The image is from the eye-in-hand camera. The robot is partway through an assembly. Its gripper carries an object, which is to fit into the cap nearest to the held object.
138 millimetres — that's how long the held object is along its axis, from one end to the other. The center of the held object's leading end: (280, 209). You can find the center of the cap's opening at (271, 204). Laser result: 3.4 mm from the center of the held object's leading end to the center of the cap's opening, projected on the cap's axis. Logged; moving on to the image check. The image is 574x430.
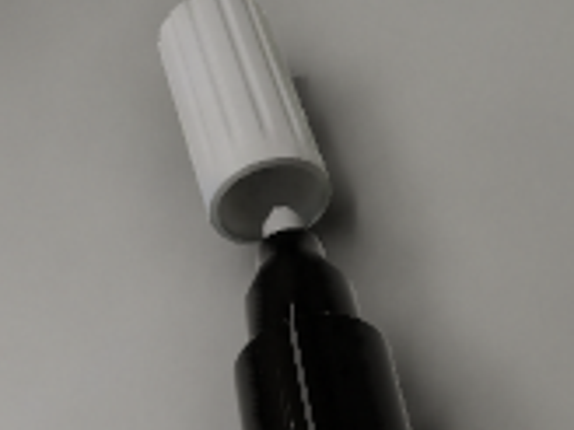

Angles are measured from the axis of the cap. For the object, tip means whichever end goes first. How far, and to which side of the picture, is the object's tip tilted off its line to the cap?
5.3° to the right
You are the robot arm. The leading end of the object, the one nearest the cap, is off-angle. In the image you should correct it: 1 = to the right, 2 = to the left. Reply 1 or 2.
2
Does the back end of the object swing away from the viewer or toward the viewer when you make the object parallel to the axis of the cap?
away
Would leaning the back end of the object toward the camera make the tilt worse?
Yes
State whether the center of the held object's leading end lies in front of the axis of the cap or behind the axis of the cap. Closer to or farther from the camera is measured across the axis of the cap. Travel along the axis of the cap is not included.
in front
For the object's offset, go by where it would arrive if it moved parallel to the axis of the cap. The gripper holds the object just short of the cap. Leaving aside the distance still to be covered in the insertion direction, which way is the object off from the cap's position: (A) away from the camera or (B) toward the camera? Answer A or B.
B
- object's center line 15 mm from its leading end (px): (302, 317)
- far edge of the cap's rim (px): (282, 237)
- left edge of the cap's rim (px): (218, 222)
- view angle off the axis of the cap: 48.9 degrees
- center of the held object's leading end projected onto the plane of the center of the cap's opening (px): (272, 186)
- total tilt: 7.0 degrees
